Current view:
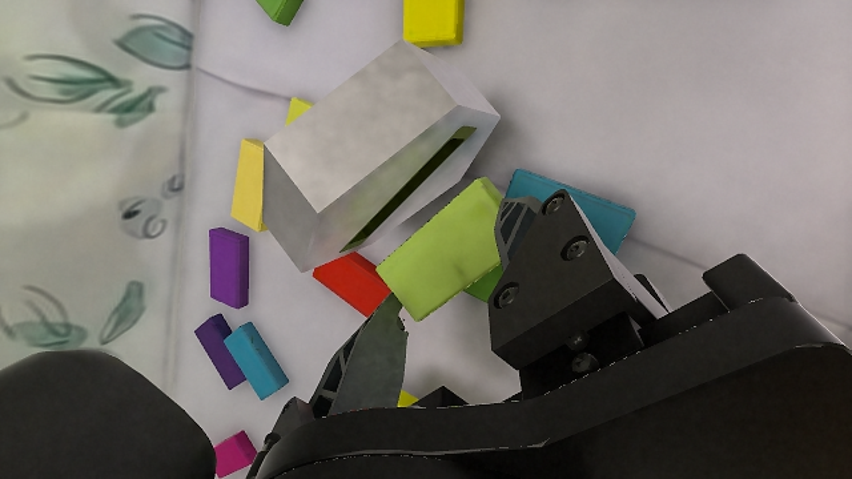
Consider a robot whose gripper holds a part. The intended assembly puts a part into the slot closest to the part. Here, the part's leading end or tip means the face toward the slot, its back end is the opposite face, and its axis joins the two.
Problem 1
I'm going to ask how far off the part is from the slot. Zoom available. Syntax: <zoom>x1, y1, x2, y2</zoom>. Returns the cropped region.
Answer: <zoom>280, 100, 520, 340</zoom>
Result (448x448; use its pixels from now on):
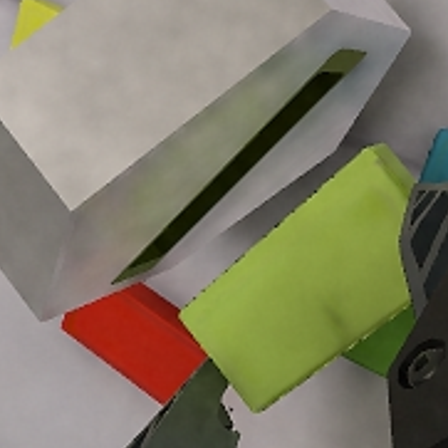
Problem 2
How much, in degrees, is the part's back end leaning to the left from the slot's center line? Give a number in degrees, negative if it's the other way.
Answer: 0
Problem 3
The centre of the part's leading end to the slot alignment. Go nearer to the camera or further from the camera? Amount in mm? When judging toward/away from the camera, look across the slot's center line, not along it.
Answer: Hard to tell from this view: probably between 12.0 mm nearer and 1.0 mm nearer. A closer look or another angle would help.
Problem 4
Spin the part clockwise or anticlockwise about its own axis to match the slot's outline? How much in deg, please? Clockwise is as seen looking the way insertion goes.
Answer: 1° anticlockwise
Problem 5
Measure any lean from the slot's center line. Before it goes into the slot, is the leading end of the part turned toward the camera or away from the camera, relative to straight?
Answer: toward
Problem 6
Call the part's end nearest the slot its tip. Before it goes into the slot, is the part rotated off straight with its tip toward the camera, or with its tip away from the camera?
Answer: It's rotated with its tip toward the camera.
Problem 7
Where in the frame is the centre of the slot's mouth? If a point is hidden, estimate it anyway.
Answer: (230, 176)
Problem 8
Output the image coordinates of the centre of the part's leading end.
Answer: (273, 231)
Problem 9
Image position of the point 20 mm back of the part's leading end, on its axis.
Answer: (329, 301)
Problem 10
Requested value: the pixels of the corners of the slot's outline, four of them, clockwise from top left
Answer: (319, 71), (346, 72), (163, 256), (125, 270)
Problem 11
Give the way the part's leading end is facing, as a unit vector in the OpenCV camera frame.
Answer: [-0.62, -0.78, 0.08]
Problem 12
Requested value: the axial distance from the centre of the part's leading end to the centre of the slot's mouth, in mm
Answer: 15.3
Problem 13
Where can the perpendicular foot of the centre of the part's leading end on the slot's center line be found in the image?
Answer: (273, 229)
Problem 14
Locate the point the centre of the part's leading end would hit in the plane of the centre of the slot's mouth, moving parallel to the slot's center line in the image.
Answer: (231, 179)
